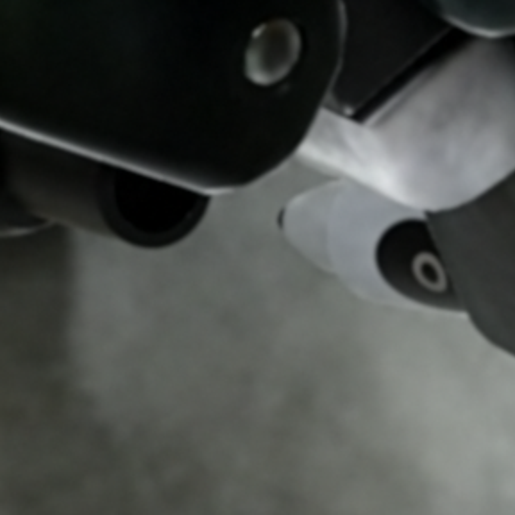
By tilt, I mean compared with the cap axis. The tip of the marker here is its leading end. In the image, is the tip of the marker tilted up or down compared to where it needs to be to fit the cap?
down

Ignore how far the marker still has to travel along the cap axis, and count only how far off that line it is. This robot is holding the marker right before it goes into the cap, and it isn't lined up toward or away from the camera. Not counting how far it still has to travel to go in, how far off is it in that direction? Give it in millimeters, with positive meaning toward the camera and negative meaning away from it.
-2.4 mm

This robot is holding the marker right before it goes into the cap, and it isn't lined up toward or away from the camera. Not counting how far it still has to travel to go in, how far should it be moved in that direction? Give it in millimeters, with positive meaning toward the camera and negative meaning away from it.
+2.4 mm
